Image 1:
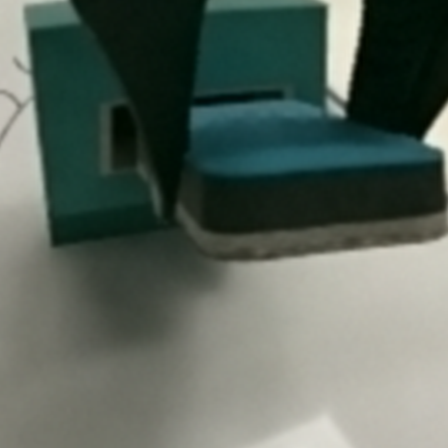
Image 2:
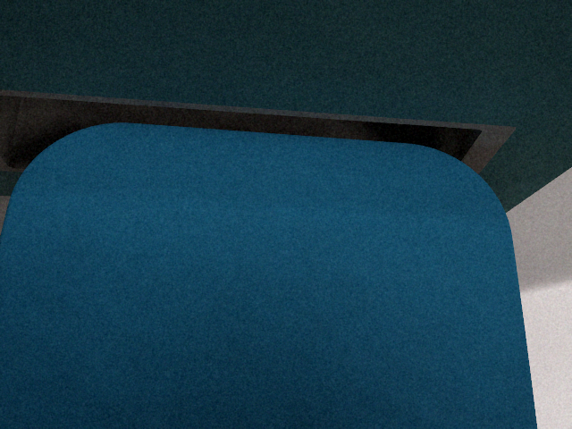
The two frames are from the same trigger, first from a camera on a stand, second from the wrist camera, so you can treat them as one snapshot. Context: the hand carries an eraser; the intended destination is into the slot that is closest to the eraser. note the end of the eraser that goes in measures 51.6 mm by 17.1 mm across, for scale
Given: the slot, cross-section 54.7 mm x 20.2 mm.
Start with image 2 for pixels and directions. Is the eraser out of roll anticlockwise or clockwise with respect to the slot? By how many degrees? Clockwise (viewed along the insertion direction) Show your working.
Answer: Across its leading end, its midline runs from (107, 157) to (420, 178)
Matched to the slot, that would run from (107, 156) to (420, 179)
So it's rolled about 0°
Answer: 0°

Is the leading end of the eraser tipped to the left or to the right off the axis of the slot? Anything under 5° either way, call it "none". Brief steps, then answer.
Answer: Leading end at (266, 168)
20 mm back along its center line: (257, 337)
If it were straight, that would be at (257, 343)
The difference has a component of 1.1 px to the left
At about 9.61 px/mm, that's 1.1 / 9.61 = 0.1 mm
Its rear end leans asin(0.1 / 20) = 0° that way
Answer: none

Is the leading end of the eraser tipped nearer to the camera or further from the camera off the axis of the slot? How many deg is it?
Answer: 9° further

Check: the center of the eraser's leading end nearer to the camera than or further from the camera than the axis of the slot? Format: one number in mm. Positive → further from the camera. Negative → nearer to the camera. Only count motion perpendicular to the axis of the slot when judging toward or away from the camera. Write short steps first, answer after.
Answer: Image 2: leading end at (266, 168), slot at (226, 151)
Image 1: leading end at (215, 133), slot at (199, 128)
Let g be the gap along the axis, d the offset away from image 2's camera, and s the offset to the right in image 2
s ≈ 4.6 mm
In image 2 it looks 1.5 mm out along the axis: 0.92 g + 0.38 d - 0.01 s = 1.5
In image 1 it looks 4.3 mm out along the axis: 0.35 g + 0.78 d + 0.53 s = 4.3
Solving: g = 0.9 mm, d = 2.0 mm
Answer: 2.0
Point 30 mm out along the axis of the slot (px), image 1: (223, 157)
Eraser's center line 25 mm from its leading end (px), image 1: (235, 144)
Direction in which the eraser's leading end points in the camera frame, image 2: [0.03, -0.90, 0.44]
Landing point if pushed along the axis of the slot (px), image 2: (266, 161)
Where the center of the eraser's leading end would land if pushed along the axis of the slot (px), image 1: (215, 132)

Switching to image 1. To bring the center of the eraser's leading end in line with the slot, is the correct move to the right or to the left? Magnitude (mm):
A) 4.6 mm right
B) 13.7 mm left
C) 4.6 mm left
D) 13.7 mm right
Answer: C

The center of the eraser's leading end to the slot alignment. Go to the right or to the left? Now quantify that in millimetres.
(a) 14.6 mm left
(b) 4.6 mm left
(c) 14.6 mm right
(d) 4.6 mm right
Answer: b

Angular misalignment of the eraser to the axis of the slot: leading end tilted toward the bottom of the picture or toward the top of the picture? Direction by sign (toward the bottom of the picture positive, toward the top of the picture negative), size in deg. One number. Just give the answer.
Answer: 9

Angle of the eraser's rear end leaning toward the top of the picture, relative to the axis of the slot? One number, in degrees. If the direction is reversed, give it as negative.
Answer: 9
